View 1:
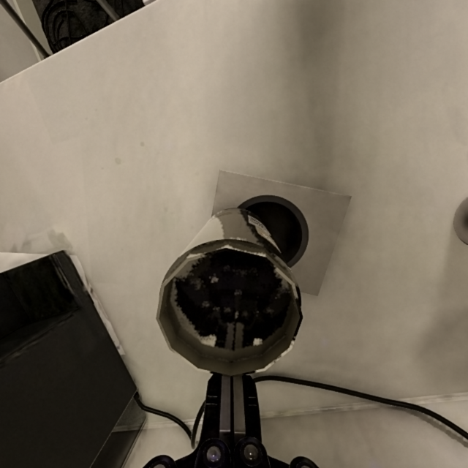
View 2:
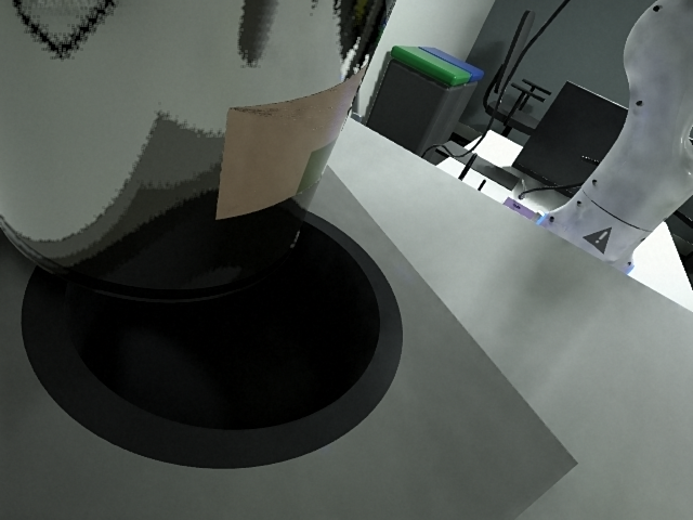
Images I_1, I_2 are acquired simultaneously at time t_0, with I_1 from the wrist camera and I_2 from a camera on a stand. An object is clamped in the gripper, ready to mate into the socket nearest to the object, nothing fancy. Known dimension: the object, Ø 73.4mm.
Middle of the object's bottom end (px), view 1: [235, 241]
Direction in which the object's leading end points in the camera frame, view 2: [-0.38, 0.66, 0.65]
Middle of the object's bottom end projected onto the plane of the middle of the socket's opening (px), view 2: [170, 213]
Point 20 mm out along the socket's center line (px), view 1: [266, 241]
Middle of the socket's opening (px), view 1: [266, 236]
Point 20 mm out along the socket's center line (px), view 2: [258, 224]
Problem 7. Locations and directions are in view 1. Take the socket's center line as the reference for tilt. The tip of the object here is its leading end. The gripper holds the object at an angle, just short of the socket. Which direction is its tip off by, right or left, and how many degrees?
Left, 6 degrees
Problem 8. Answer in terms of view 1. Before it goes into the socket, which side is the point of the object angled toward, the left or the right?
It's angled toward the left.
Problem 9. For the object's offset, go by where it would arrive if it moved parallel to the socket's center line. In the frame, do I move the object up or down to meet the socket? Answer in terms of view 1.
up
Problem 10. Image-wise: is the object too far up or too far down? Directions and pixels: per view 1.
Too far down
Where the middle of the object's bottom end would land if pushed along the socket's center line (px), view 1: [235, 240]
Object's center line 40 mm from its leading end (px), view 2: [185, 46]
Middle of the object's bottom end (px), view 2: [171, 194]
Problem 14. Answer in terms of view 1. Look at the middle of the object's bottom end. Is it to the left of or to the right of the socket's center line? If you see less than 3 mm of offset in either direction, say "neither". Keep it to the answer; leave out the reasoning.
Left
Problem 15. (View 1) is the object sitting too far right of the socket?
no
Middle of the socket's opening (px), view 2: [244, 284]
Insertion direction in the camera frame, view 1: [0.13, -0.23, 0.96]
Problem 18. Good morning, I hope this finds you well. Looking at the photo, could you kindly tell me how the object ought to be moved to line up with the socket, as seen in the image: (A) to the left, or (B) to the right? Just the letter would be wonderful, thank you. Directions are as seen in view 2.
B
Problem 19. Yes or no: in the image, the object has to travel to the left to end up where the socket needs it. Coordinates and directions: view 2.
No
